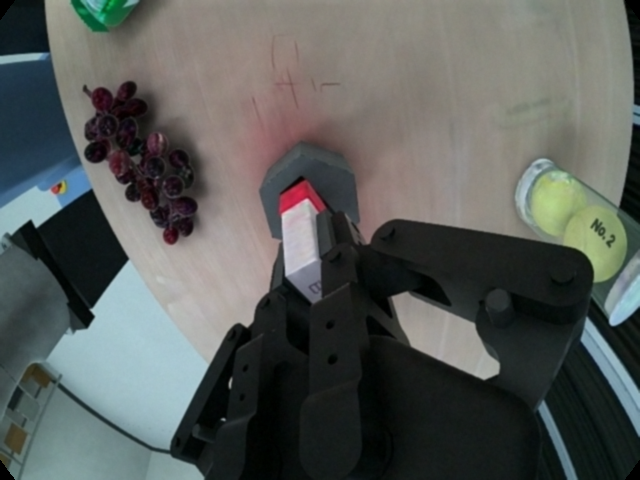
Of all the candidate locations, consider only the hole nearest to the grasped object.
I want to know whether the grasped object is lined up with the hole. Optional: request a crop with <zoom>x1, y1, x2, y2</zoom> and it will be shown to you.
<zoom>220, 130, 370, 280</zoom>
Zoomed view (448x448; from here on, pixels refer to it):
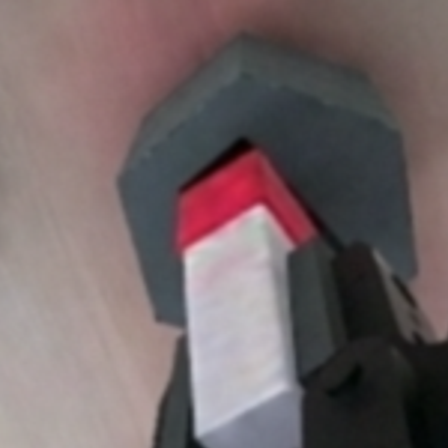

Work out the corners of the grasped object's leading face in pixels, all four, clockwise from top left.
(178, 195), (257, 145), (359, 293), (286, 335)

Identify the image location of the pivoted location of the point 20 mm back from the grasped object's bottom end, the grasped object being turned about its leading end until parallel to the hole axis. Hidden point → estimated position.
(276, 296)

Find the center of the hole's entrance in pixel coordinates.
(271, 229)

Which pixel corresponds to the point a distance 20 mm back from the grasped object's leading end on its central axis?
(281, 302)

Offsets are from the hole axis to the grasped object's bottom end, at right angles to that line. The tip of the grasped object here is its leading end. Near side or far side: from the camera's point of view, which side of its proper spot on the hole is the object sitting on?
Near side

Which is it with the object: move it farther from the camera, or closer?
Move it farther from the camera, 3.0 mm.

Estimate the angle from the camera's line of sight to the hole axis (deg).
24

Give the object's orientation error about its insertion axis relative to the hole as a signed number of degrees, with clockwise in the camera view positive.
8°

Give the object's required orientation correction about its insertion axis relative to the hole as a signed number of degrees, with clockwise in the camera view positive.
-8°

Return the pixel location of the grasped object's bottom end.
(273, 246)

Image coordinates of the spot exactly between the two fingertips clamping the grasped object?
(287, 347)

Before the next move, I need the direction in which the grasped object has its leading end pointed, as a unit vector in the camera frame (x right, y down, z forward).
[-0.10, -0.56, 0.82]

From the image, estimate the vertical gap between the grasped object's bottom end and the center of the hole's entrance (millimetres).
14.7

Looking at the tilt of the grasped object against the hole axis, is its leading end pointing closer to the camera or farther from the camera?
Closer

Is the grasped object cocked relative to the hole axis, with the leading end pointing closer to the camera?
Yes

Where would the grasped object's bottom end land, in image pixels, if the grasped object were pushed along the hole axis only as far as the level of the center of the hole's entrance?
(271, 216)

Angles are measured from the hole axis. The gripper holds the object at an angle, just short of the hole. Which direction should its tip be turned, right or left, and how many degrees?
Right, 2 degrees

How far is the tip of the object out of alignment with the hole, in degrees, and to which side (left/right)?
2 degrees, left

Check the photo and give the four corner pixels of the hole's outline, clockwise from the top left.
(175, 191), (243, 134), (363, 266), (297, 315)
